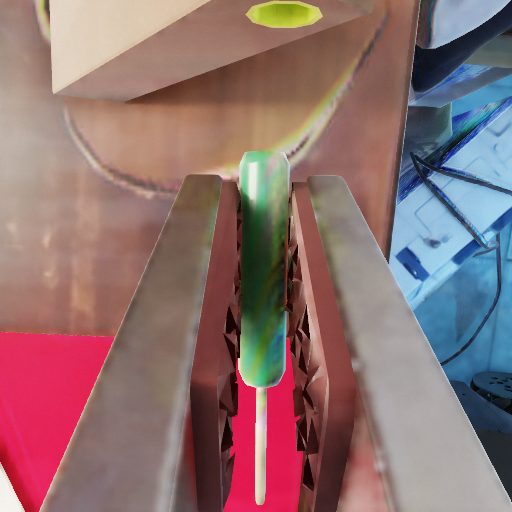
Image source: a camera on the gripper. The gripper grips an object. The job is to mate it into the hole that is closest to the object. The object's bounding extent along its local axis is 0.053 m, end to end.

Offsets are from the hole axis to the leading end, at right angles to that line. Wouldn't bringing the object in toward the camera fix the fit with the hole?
No
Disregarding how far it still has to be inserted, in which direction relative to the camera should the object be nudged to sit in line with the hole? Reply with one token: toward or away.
away
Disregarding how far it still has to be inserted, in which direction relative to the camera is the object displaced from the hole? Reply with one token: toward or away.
toward
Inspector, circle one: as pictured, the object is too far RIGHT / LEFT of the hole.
Left
